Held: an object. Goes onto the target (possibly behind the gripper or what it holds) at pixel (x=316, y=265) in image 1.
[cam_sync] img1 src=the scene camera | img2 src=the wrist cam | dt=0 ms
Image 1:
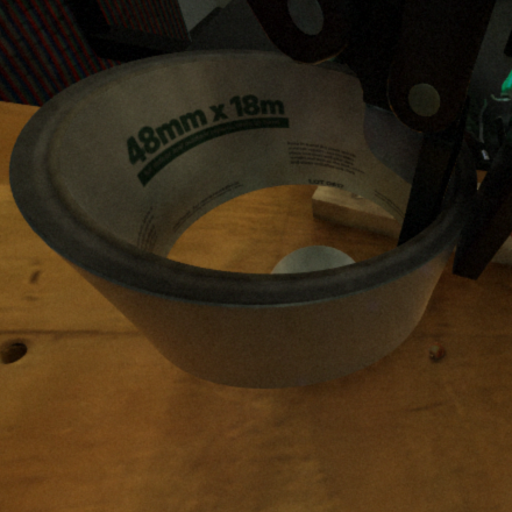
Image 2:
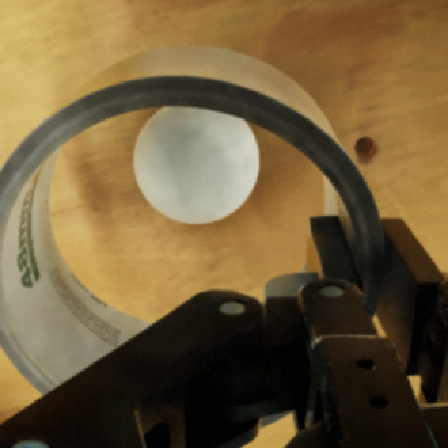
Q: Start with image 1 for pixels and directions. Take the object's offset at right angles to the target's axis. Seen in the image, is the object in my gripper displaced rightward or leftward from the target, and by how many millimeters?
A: Leftward, 3.9 mm

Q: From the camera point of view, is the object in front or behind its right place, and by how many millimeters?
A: In front, 2.5 mm

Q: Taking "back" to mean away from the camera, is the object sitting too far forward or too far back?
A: too far forward

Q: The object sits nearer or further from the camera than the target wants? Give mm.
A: Nearer, 2.5 mm.
